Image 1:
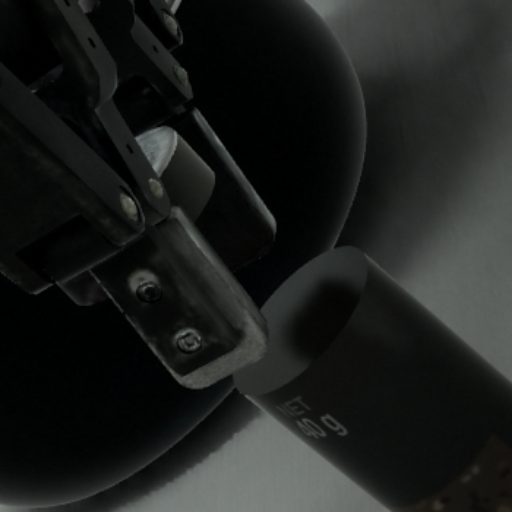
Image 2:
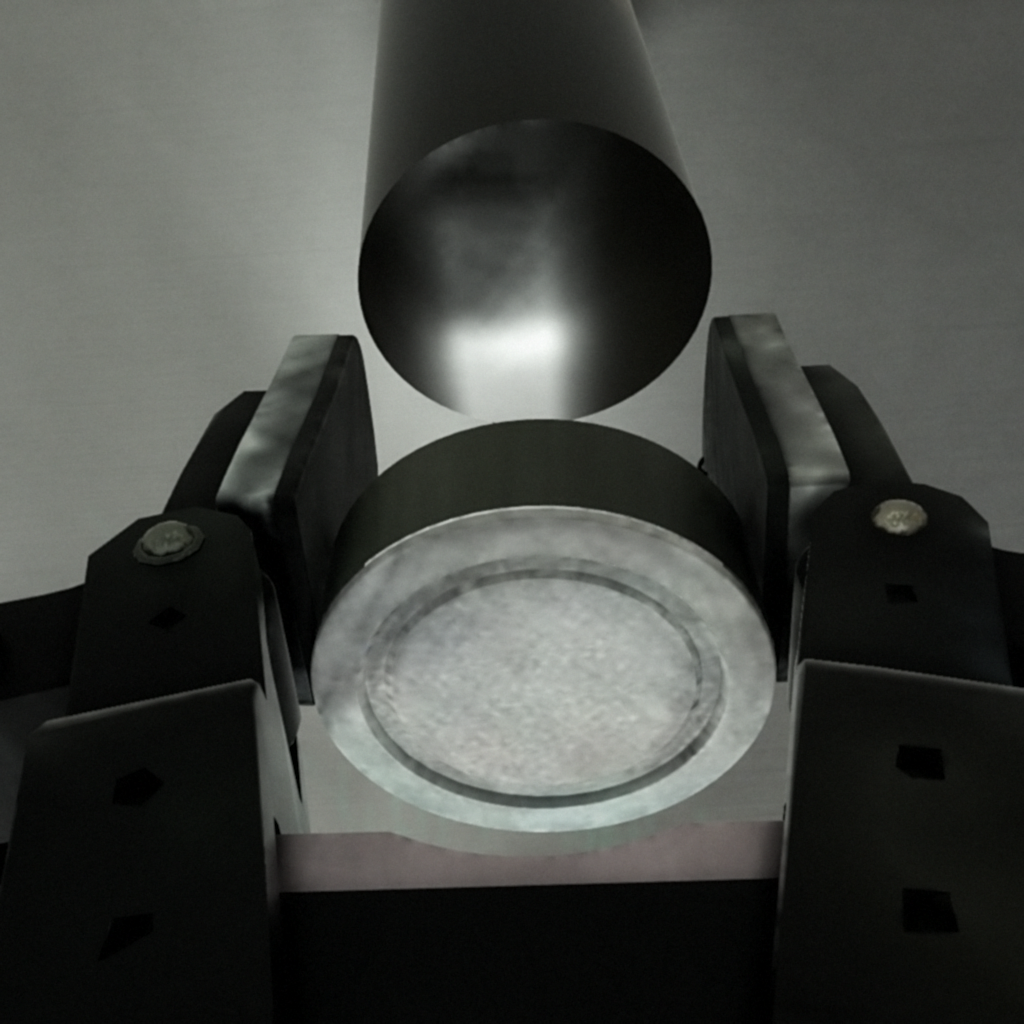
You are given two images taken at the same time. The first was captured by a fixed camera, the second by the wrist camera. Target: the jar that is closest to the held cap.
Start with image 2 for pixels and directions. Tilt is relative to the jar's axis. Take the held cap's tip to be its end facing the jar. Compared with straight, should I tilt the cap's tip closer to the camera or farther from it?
Closer to the camera.
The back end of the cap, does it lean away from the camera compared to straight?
No
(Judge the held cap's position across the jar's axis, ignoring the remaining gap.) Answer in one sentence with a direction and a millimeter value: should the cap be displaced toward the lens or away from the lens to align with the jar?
It should be displaced 9 mm toward the lens.
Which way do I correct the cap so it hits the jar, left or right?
right
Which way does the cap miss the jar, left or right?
left
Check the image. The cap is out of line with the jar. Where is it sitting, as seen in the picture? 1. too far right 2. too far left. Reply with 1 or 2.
2
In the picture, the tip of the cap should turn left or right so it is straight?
left
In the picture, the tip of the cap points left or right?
right
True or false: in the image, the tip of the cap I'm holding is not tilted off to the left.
True
